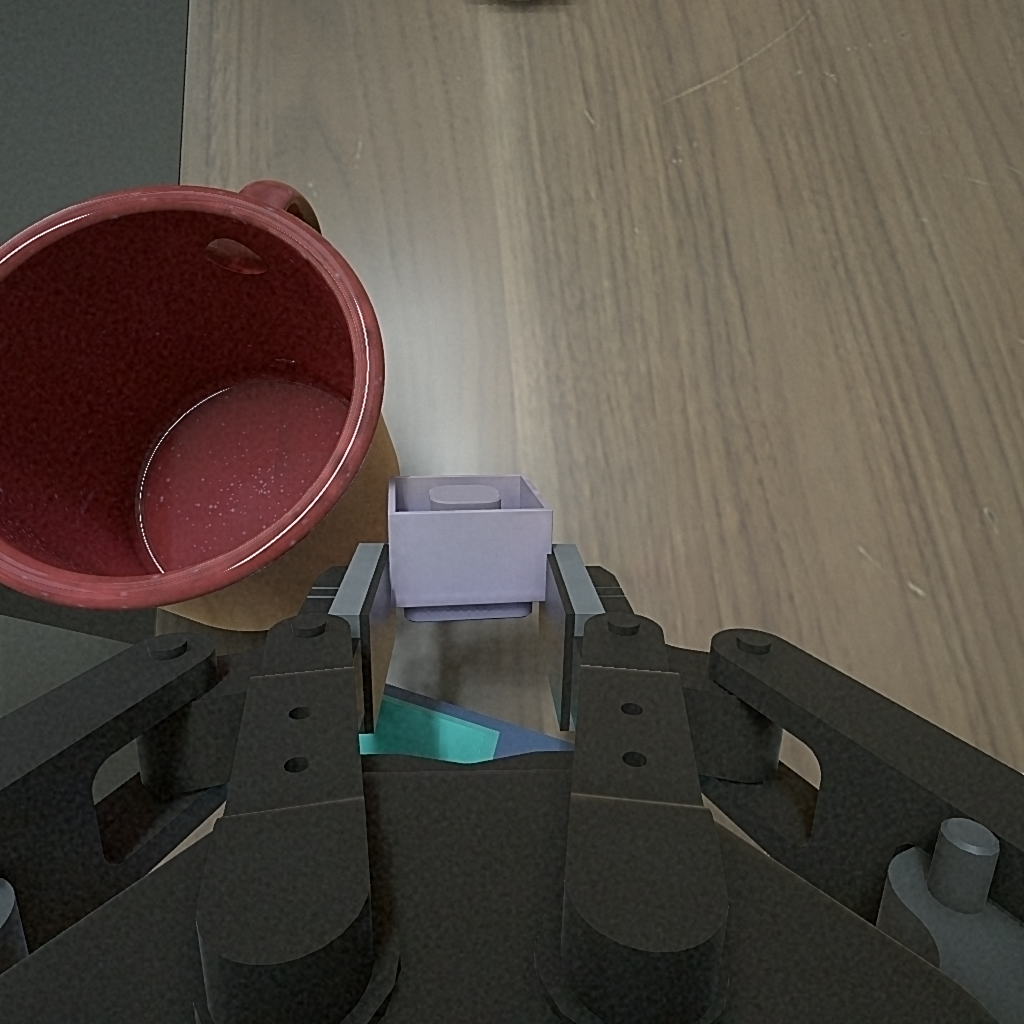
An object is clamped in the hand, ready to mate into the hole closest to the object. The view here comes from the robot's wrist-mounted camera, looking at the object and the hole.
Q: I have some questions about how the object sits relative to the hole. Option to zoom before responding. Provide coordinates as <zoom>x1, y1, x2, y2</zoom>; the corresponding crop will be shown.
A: <zoom>70, 380, 550, 860</zoom>
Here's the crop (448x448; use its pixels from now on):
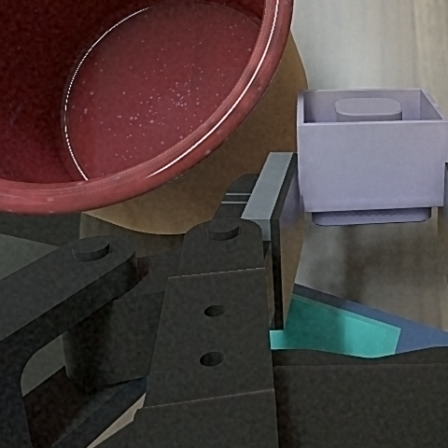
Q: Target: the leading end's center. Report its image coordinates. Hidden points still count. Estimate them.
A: (368, 201)
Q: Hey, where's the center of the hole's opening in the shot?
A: (310, 335)
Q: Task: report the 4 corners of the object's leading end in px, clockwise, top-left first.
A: (310, 183), (414, 179), (433, 222), (312, 227)
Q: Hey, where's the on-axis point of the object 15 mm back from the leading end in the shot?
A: (368, 141)
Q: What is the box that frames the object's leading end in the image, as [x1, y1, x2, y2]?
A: [310, 179, 433, 227]
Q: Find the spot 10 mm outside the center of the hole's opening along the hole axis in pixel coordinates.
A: (322, 295)
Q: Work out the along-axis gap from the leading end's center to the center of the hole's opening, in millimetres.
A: 31.1 mm
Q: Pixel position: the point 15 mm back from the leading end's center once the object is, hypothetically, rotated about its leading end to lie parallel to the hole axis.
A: (385, 141)
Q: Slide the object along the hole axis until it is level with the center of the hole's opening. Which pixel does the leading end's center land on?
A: (333, 322)
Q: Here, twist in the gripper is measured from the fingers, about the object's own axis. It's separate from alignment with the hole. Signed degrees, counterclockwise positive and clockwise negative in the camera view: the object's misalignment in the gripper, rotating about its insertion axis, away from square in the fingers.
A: 6°
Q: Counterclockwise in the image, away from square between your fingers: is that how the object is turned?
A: Yes
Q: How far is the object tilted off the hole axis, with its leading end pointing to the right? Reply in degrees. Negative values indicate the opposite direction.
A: 15
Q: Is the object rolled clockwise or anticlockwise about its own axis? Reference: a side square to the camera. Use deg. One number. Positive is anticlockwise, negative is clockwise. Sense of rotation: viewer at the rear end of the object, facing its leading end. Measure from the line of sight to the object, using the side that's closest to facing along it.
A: 5
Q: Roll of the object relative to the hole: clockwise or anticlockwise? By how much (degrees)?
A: anticlockwise, 16°
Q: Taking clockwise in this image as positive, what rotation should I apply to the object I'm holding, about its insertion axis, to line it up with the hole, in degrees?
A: +16°
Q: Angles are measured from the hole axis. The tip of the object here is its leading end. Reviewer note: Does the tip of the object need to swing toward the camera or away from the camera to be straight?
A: The tip needs to swing 9° toward the camera.
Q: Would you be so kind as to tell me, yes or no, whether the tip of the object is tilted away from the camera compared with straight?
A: Yes
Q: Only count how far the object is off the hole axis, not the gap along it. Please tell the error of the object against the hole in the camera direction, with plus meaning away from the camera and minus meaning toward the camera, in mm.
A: +10.3 mm
